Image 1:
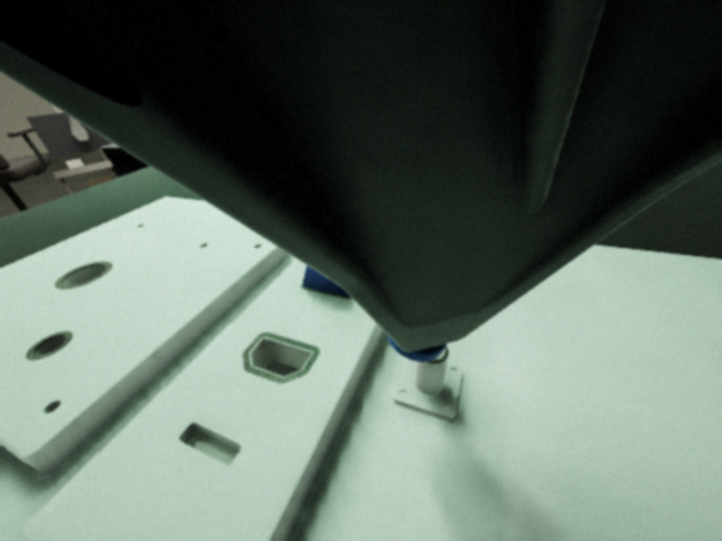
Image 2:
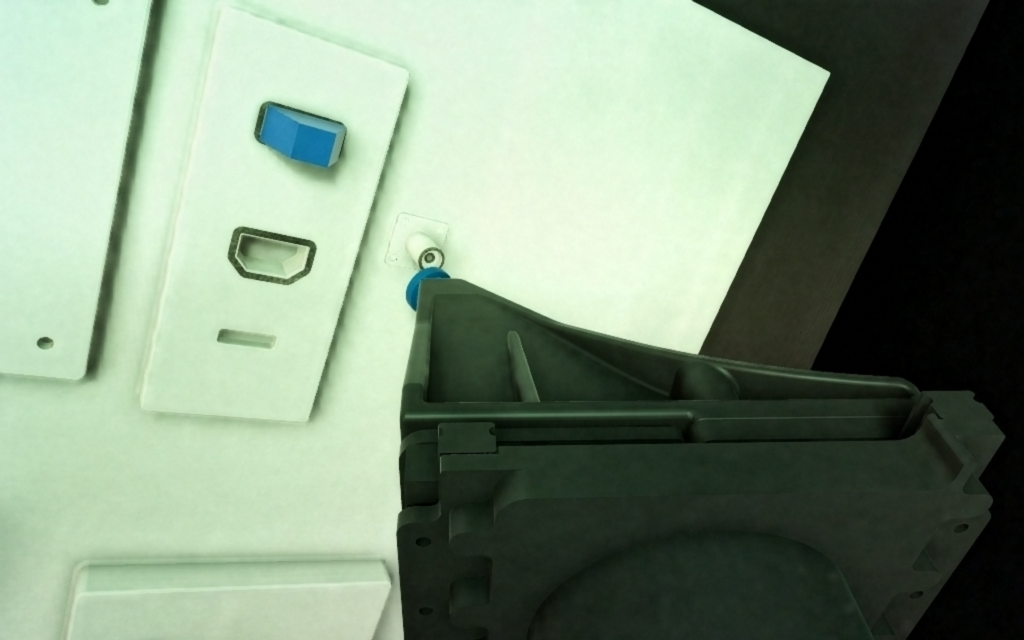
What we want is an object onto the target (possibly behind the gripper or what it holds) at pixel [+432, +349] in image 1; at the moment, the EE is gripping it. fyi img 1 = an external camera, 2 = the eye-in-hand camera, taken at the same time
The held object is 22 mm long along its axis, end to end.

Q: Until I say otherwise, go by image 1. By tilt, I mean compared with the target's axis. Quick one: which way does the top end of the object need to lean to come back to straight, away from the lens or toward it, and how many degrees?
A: Away from the lens, 6°

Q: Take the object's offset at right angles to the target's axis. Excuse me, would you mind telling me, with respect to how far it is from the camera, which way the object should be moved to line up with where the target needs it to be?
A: Farther from the camera

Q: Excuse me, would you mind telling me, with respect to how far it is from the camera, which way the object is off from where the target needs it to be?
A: Too near the camera

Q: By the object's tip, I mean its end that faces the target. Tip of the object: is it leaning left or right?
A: Left.

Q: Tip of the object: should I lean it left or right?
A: Right.

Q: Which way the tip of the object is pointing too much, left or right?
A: It points too much to the left.

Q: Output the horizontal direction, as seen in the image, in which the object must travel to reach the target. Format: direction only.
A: right

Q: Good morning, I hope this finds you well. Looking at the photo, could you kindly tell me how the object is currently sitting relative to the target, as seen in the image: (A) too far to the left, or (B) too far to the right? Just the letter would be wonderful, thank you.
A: A

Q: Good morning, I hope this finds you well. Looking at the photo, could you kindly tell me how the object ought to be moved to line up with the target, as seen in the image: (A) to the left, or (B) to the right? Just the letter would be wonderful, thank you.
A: B
